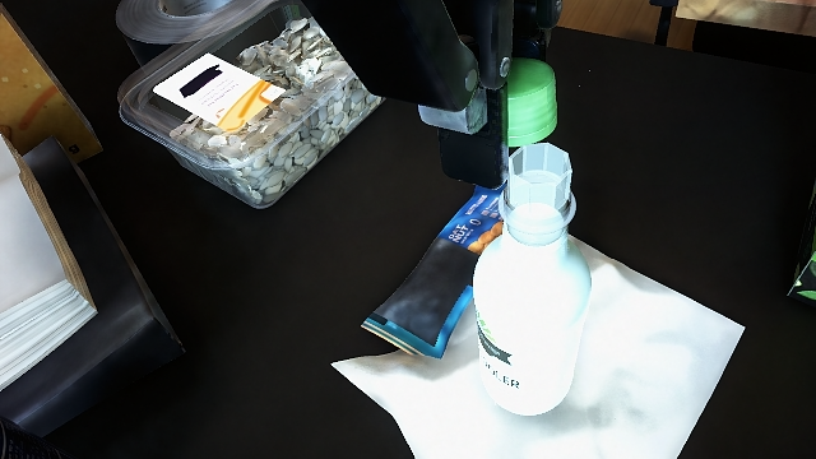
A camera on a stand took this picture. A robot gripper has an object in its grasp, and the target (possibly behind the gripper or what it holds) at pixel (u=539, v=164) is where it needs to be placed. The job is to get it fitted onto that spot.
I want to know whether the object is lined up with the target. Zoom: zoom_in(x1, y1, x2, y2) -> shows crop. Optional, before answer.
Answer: zoom_in(410, 50, 610, 250)
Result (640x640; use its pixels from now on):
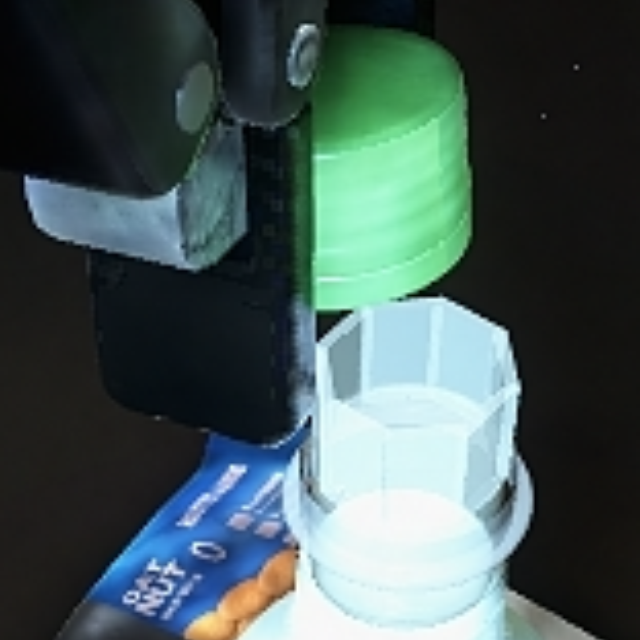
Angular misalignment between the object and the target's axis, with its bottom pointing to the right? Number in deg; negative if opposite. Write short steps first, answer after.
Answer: Bottom at (337, 238)
10 mm back along its center line: (330, 150)
If it were straight, that would be at (338, 159)
The difference has a component of 8.7 px to the left
At about 10.58 px/mm, that's 8.7 / 10.58 = 0.8 mm
Its rear end leans asin(0.8 / 10) = 5° that way, so its bottom points to the right
Answer: 5
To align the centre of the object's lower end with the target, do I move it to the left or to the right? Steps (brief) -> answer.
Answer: Bottom at (337, 238), target at (414, 366)
Gap along the axis ≈ 9.4 mm
Pushed straight on, it lands at (335, 306)
Its miss has a component of 81.1 px to the left
Scale that way ≈ 10.01 px/mm
Offset = 81.1 / 10.01 = 8.1 mm
Answer: Right
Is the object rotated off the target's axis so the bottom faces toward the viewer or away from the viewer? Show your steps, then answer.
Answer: Bottom at (337, 238)
10 mm back along its center line: (330, 150)
If it were straight, that would be at (338, 159)
The difference has a component of 10.9 px away from the viewer
At about 6.72 px/mm, that's 10.9 / 6.72 = 1.6 mm
Its rear end leans asin(1.6 / 10) = 9° that way, so its bottom points toward the viewer
Answer: Toward
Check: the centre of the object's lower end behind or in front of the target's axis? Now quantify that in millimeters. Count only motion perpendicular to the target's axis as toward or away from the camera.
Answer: 8.5 mm behind
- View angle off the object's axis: 58°
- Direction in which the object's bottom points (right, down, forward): [0.18, 0.74, 0.65]
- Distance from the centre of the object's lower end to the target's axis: 11.7 mm
